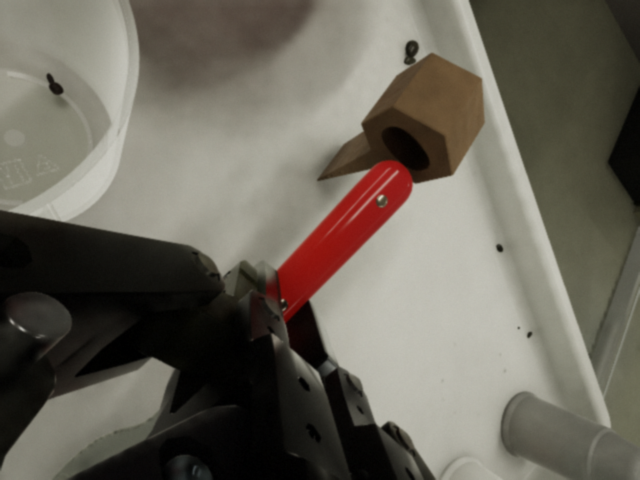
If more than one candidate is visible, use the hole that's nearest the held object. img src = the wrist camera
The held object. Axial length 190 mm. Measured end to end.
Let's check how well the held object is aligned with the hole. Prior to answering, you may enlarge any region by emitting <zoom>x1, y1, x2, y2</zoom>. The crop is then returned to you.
<zoom>270, 110, 530, 370</zoom>
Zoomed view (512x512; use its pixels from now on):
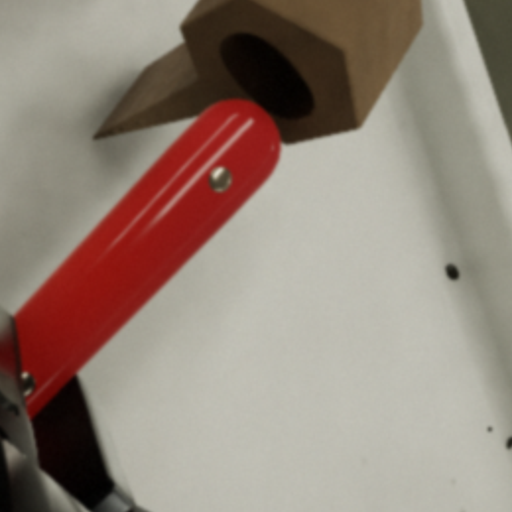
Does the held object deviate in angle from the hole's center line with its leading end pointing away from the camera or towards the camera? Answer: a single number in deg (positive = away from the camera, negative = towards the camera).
-9
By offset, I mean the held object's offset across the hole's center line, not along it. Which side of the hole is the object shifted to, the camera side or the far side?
The far side, 5.1 mm.
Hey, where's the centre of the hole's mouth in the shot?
(266, 78)
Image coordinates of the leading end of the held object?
(265, 115)
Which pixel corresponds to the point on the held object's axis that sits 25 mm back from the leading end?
(173, 210)
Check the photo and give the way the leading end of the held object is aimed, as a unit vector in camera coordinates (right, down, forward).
[0.69, -0.71, 0.12]
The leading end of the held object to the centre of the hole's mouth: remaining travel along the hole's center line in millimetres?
3.3 mm
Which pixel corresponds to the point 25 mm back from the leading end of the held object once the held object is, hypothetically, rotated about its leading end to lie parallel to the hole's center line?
(196, 218)
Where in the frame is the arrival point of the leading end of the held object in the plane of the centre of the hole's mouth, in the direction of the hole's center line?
(273, 102)
